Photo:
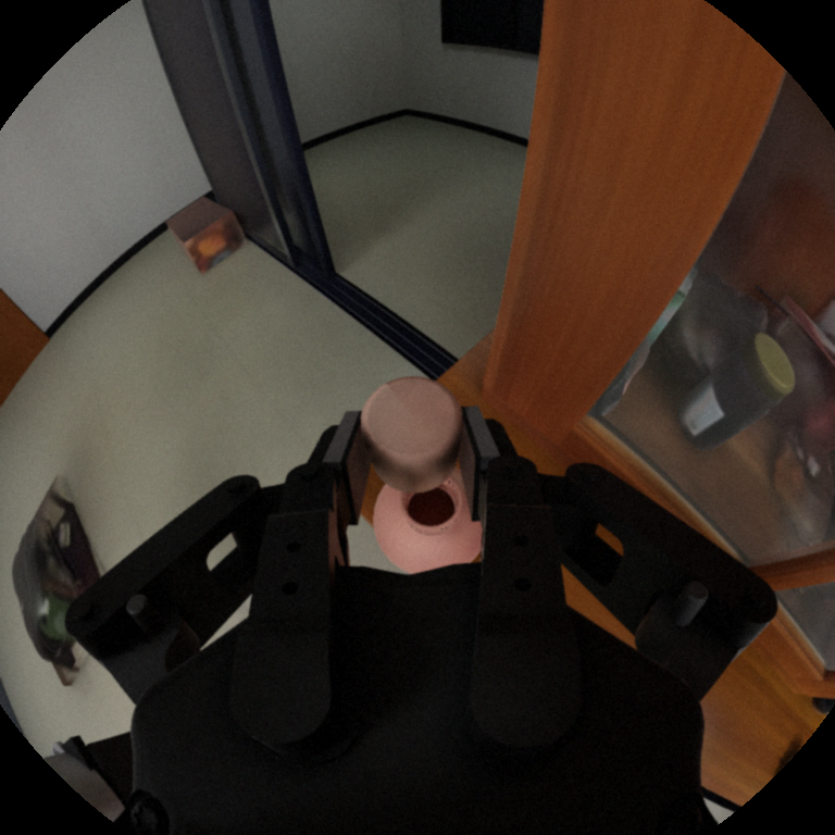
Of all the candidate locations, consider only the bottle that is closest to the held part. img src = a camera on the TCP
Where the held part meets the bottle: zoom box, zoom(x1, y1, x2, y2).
zoom(330, 390, 500, 560)
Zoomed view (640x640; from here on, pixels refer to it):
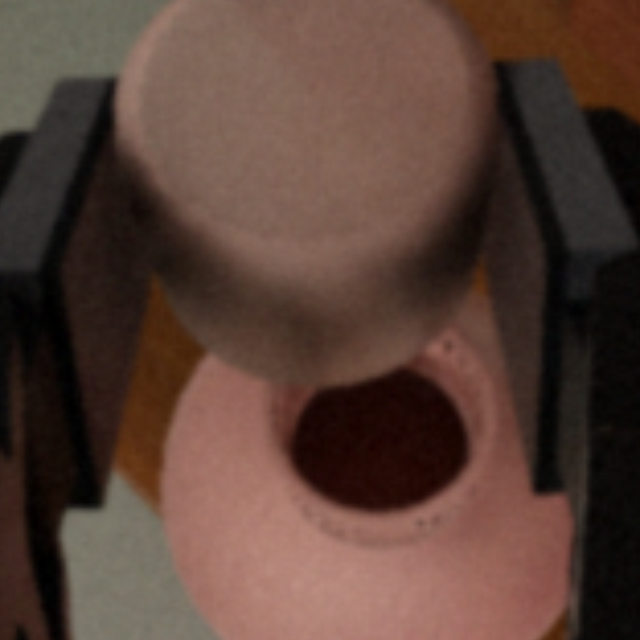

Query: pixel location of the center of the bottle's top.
[379, 410]

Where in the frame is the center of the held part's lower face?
[316, 231]

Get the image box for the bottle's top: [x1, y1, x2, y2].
[260, 298, 497, 527]

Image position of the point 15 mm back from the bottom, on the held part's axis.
[310, 161]

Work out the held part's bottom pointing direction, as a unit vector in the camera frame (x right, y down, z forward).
[0.03, 0.51, 0.86]

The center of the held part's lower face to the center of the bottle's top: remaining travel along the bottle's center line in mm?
Can't tell exactly when looking along the axis: about 26 to 43 mm. A side view would help.

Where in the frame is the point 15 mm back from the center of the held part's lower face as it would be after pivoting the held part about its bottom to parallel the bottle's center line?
[308, 174]

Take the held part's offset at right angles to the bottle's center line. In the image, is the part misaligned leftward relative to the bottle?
Yes

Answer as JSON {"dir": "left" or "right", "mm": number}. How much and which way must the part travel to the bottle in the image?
{"dir": "right", "mm": 6.1}

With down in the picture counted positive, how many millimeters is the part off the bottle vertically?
-10.9 mm

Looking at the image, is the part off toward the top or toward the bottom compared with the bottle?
It's off toward the top of the image.

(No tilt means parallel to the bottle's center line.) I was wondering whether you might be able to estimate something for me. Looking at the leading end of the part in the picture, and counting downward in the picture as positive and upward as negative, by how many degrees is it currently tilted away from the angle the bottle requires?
+5.1°
